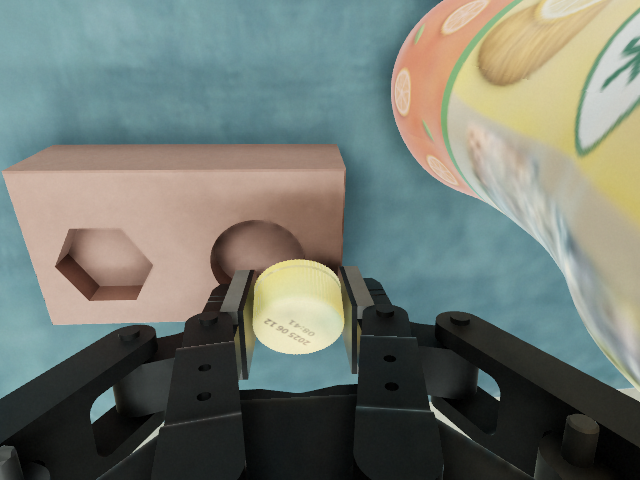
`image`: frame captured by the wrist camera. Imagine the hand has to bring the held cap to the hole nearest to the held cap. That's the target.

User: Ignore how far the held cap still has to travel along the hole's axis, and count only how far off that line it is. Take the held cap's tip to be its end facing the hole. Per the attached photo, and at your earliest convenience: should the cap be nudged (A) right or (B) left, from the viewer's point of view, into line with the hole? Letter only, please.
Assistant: B

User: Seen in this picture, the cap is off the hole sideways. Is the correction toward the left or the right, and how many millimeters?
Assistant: Toward the left, 14.8 mm

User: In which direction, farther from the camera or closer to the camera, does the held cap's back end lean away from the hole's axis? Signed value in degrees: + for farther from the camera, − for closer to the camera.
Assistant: 13

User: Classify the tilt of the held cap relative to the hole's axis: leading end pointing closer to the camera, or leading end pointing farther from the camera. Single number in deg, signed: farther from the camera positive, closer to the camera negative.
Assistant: -13

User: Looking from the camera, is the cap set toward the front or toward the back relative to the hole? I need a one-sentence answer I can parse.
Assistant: It is set toward the back.

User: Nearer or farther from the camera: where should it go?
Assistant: nearer
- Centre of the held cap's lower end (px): [297, 291]
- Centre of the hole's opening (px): [258, 263]
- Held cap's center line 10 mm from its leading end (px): [298, 312]
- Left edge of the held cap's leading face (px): [254, 289]
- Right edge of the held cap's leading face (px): [340, 292]
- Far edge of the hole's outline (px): [256, 302]
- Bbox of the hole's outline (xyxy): [210, 220, 305, 301]
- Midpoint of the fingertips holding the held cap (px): [298, 299]
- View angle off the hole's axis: 30 deg
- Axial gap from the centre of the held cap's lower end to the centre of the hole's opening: 9.7 mm
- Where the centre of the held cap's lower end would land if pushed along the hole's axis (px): [297, 276]
